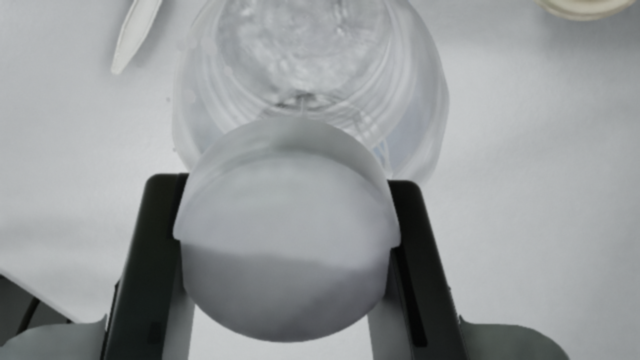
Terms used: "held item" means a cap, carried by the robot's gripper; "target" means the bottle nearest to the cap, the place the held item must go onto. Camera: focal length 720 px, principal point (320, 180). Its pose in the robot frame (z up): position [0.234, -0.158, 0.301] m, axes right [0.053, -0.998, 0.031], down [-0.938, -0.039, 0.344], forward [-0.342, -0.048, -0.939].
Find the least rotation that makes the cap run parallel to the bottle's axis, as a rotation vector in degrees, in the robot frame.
[-1, 7, 0]

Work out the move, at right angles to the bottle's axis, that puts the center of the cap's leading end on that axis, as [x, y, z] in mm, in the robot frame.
[0.2, -4.4, 0.0]

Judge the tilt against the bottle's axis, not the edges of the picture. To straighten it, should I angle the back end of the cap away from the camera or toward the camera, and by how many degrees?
Toward the camera, 7.0 degrees

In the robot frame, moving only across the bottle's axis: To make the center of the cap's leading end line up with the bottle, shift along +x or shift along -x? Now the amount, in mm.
0.2 mm +x
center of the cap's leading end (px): (287, 209)
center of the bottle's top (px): (316, 185)
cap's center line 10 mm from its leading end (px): (287, 247)
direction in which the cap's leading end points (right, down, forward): [-0.04, -0.45, 0.89]
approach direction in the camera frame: [-0.03, -0.34, 0.94]
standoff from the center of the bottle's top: 9.9 mm
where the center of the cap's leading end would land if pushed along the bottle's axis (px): (288, 185)
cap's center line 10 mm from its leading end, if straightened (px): (286, 239)
